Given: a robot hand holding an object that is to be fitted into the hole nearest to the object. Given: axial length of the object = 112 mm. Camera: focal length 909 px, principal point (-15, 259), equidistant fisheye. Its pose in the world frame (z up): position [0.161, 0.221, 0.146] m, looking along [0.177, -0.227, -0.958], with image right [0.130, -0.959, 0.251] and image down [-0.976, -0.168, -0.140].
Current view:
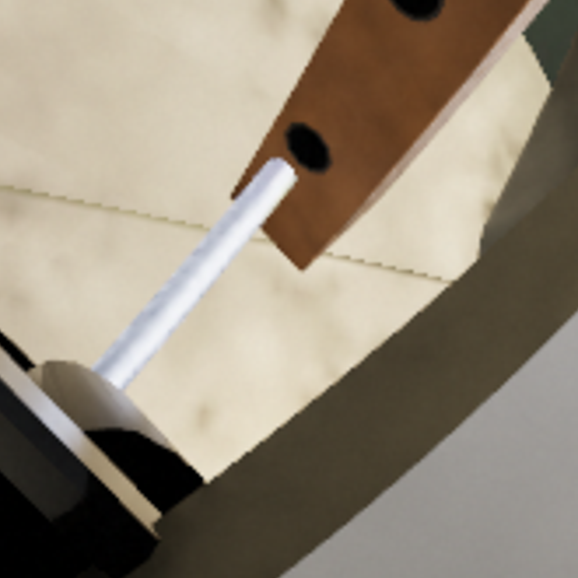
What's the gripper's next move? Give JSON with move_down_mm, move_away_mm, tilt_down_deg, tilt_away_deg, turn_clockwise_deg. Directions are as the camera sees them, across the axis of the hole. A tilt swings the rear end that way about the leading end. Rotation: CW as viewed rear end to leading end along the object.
{"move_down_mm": -0.1, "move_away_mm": 1.5, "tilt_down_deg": -9, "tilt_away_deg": 5, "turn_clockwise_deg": 0}
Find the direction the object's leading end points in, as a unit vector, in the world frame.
[0.79, -0.61, -0.10]
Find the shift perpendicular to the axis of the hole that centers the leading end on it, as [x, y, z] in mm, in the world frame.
[-0.1, -0.1, -1.5]
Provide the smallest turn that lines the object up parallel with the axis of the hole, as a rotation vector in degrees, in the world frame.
[-4, -4, -8]
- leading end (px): (282, 171)
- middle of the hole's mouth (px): (308, 148)
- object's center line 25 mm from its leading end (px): (205, 264)
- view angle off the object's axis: 51 degrees
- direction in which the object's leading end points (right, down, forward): [0.66, -0.65, 0.38]
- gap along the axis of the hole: 8.8 mm
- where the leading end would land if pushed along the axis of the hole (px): (312, 145)
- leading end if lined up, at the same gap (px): (278, 173)
